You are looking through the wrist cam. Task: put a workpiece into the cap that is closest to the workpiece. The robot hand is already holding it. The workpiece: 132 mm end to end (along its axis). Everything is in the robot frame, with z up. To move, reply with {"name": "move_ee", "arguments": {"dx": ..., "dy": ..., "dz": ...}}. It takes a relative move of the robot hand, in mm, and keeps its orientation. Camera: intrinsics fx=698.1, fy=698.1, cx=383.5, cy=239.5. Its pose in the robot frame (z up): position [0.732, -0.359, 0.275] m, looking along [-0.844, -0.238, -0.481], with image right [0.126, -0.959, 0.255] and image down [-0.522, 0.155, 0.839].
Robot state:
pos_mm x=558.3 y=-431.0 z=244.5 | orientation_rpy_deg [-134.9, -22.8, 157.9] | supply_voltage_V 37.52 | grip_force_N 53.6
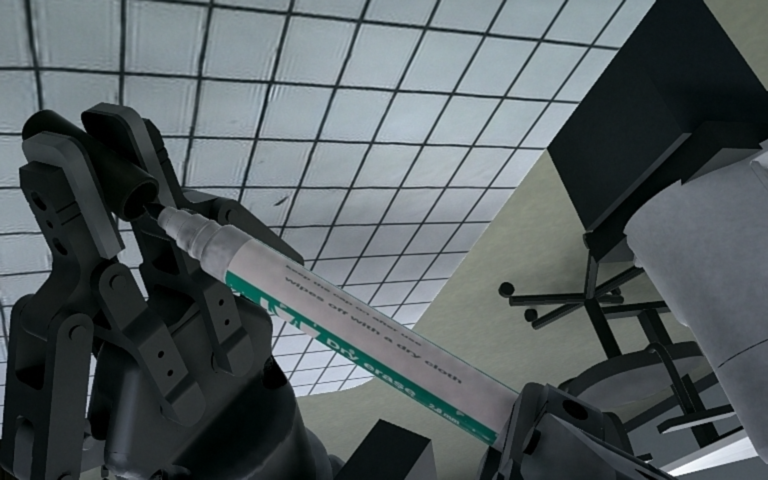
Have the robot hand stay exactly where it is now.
{"name": "move_ee", "arguments": {"dx": 0.0, "dy": 0.0, "dz": 0.0}}
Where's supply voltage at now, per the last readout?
37.52 V
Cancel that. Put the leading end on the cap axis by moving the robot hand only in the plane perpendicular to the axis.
{"name": "move_ee", "arguments": {"dx": 1.5, "dy": 0.4, "dz": 0.3}}
